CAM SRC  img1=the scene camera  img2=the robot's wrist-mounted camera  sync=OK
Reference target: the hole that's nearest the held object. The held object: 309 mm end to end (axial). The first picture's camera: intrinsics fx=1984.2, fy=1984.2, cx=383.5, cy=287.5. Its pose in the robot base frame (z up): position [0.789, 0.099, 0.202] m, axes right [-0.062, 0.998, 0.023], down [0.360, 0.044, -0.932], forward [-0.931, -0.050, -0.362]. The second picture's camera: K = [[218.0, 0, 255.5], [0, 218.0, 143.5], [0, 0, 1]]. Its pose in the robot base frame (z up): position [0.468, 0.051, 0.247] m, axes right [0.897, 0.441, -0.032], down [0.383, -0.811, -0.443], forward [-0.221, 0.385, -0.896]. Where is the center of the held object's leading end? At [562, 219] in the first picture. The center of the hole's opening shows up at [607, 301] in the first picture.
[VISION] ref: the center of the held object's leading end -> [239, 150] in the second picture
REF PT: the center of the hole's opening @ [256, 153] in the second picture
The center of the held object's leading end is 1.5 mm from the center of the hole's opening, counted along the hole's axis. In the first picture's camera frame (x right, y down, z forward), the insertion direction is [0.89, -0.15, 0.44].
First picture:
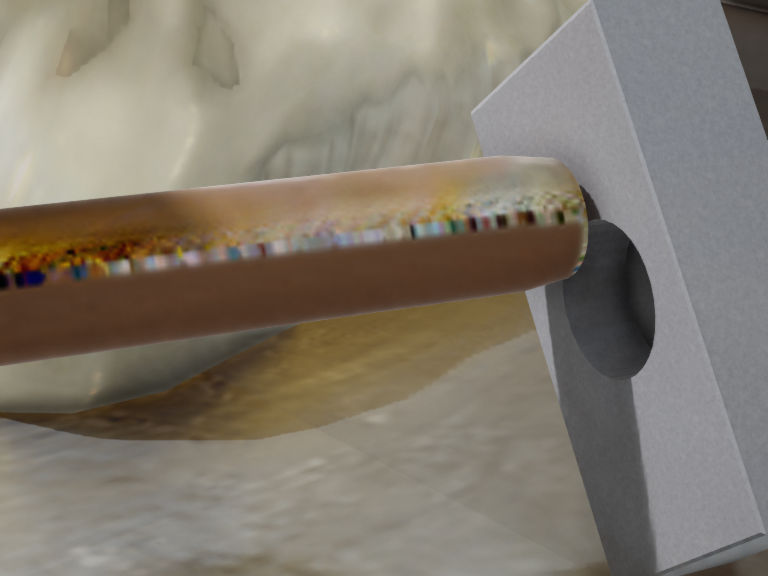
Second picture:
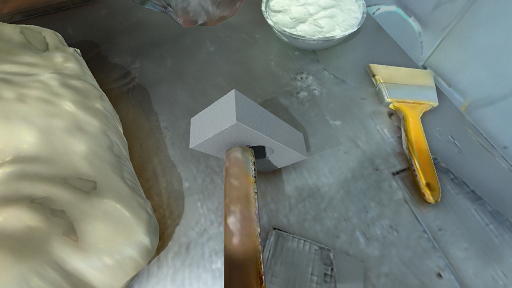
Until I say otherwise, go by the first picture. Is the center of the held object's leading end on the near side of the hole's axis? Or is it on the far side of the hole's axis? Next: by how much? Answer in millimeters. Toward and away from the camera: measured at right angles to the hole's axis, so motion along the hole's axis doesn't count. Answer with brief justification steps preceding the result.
The first picture: leading end at [562, 219], hole at [607, 301]
The second picture: leading end at [239, 150], hole at [256, 153]
Let g be the gap along the axis, d the offset away from the first picture's camera, and s the offset downward in the first picture
s ≈ -17.5 mm
In the first picture it looks 5.8 mm out along the axis: 0.84 g + 0.53 d + 0.01 s = 5.8
In the second picture it looks -15.1 mm across the axis (right is positive): -0.92 d + 0.4 s = -15.1
Solving: g = 1.6 mm, d = 8.8 mm
So: 8.8 mm to the far side
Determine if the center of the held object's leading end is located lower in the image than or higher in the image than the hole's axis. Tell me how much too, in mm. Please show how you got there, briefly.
Leading end at [562, 219], hole at [607, 301]
Gap along the axis ≈ 1.5 mm
Pushed straight in, it lands at [568, 218]
Its miss has a component of 88.5 px toward the top of the picture
Scale that way ≈ 5.07 px/mm
Offset = 88.5 / 5.07 = 17.5 mm
So: 17.5 mm higher
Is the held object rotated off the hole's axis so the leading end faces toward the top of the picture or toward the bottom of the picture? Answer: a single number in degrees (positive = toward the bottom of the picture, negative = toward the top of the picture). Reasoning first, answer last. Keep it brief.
Leading end at [562, 219]
50 mm back along its center line: [336, 248]
If it were straight, that would be at [337, 254]
The difference has a component of 5.8 px toward the top of the picture
At about 5.32 px/mm, that's 5.8 / 5.32 = 1.1 mm
Its tail end leans asin(1.1 / 50) = 1° that way, so its leading end points toward the bottom of the picture
So: 1
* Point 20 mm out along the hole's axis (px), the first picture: [519, 317]
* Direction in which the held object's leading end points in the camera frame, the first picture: [0.89, -0.13, 0.44]
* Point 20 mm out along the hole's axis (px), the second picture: [258, 173]
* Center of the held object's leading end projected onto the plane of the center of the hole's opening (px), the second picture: [239, 149]
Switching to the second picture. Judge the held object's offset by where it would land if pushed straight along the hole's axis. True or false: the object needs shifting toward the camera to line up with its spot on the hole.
False
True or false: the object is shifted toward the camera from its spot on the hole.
True
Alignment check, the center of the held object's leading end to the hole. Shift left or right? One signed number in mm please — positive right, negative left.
15.6
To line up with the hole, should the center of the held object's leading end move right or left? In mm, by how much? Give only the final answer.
15.6 mm right
